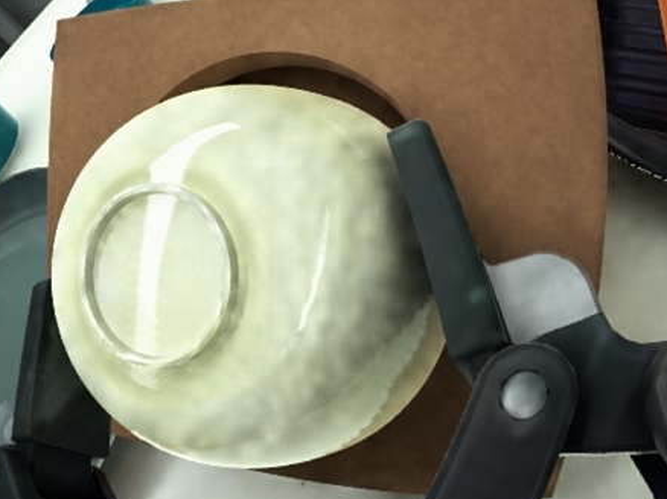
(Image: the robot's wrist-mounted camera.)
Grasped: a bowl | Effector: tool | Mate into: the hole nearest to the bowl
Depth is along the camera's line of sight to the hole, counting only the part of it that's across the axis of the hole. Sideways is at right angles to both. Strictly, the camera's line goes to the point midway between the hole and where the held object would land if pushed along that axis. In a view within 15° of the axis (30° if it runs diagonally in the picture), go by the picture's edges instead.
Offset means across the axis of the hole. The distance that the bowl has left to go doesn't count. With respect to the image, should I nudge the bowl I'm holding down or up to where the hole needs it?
up

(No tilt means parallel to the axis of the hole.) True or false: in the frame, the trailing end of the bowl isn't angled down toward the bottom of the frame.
True

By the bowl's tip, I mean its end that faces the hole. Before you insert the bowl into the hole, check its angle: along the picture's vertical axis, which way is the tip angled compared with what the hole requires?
Down

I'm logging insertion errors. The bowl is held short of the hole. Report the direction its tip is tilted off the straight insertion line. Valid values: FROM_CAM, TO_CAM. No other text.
TO_CAM

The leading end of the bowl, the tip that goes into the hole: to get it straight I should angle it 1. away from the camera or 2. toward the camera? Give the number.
1
